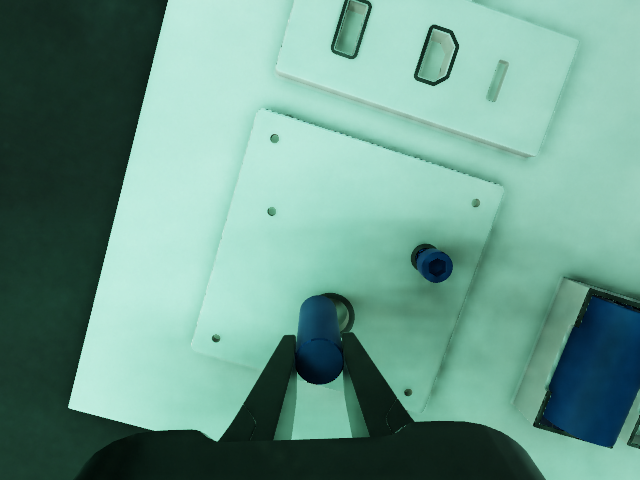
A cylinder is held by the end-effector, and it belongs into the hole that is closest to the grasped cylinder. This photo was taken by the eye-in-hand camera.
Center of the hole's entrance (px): [329, 317]
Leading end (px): [318, 312]
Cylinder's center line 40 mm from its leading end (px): [319, 350]
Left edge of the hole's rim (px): [310, 319]
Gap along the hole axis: 3.1 mm
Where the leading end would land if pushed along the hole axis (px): [317, 310]
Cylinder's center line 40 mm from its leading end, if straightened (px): [321, 349]
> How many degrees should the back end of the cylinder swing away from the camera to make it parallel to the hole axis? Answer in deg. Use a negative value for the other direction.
0
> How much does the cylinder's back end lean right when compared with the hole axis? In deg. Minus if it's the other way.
-1
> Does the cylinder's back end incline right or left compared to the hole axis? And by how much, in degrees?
Left, 1 degree
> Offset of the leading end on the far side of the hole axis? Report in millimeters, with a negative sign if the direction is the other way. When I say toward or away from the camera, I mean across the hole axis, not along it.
-3.7
